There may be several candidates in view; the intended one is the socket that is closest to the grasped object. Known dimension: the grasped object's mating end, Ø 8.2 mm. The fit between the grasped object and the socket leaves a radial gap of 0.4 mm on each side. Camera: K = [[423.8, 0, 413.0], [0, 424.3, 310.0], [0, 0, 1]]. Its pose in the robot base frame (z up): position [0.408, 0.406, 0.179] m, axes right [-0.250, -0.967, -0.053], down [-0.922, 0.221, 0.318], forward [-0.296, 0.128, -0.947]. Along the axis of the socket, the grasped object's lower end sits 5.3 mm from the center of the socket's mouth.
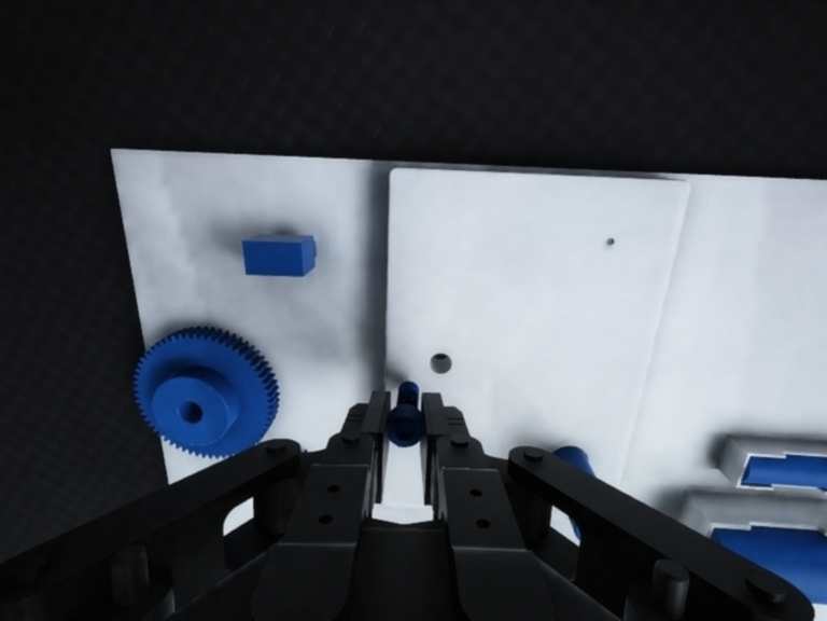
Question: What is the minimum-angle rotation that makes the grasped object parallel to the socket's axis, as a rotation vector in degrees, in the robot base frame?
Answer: [0, 2, 0]

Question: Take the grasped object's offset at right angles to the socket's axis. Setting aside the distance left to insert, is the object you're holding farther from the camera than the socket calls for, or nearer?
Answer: Farther

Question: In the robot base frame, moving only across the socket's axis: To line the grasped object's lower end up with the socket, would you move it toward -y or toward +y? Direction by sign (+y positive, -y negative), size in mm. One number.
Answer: -14.6

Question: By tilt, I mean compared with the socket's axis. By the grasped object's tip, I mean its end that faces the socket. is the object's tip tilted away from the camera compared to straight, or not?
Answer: no

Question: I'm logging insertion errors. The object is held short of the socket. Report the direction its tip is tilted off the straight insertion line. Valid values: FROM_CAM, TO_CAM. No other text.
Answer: TO_CAM

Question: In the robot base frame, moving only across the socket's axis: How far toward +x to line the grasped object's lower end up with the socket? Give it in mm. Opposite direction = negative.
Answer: 5.9

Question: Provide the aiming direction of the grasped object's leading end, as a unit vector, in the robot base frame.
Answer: [0.03, 0.00, -1.00]

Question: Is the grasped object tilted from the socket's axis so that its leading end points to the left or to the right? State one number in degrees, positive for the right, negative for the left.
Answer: -1

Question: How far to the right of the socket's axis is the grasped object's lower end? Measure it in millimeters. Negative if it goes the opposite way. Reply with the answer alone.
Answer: -12.2

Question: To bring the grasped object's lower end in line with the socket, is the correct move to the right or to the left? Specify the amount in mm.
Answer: right, 12.2 mm

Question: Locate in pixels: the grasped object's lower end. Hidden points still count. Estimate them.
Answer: [408, 389]

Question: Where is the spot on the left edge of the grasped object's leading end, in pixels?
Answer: [398, 389]

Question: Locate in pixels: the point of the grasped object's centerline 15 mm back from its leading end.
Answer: [406, 410]

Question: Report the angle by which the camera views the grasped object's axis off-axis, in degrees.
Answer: 31°

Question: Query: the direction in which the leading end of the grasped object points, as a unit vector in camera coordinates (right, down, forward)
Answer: [0.04, -0.34, 0.94]

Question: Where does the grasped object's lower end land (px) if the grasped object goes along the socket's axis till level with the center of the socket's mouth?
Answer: [409, 383]

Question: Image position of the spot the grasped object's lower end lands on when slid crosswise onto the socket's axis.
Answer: [440, 369]
